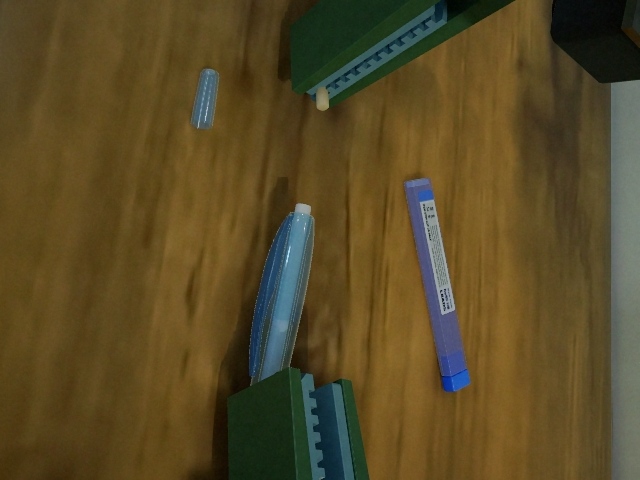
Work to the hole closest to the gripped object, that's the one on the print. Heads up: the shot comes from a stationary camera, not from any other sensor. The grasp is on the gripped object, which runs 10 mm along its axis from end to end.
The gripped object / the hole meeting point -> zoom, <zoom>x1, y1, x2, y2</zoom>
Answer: <zoom>180, 60, 400, 280</zoom>
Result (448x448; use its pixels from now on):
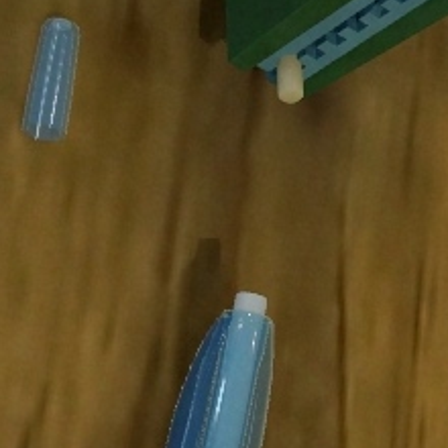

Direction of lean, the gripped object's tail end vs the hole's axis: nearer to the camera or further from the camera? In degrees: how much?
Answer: 15 degrees further

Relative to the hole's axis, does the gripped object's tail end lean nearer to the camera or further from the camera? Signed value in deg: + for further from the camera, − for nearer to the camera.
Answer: +15

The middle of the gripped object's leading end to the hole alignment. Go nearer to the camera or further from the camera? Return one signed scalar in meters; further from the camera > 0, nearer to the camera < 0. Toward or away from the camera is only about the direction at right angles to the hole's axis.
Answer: -0.001

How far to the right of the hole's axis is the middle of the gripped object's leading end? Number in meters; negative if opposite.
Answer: 0.000

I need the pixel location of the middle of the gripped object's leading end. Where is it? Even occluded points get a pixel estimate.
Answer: [290, 96]

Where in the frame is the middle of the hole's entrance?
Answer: [251, 297]

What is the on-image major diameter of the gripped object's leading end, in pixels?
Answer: 25

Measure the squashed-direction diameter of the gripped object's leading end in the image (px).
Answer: 15

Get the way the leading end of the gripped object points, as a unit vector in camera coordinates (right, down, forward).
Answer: [0.05, 0.90, -0.43]

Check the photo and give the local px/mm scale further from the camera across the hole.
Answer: 1.8

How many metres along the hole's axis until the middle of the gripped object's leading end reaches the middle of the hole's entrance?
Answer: 0.030 m

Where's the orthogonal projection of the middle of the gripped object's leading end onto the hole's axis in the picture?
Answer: [290, 93]

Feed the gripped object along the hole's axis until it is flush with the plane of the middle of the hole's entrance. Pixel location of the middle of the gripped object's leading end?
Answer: [252, 299]

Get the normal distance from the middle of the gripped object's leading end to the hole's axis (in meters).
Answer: 0.001
